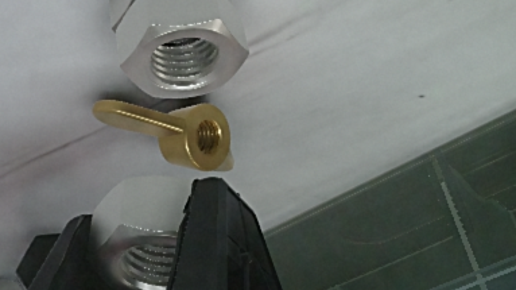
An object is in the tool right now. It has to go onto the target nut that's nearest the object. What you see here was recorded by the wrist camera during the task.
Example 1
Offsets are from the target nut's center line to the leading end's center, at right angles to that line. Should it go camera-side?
Yes.
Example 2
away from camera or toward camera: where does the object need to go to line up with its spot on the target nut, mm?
toward camera, 5 mm
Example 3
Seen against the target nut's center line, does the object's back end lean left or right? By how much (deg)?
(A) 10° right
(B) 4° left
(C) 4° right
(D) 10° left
D
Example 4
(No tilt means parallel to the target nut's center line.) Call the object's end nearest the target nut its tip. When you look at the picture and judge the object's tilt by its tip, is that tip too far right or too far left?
The tip is too far right.
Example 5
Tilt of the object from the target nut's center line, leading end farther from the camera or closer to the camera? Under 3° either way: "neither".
farther
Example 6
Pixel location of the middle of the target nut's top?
(186, 65)
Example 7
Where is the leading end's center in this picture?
(164, 213)
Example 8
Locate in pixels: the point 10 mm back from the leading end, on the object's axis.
(160, 260)
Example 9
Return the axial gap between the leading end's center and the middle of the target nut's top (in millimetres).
29
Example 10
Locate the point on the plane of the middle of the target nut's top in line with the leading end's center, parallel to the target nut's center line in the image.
(147, 87)
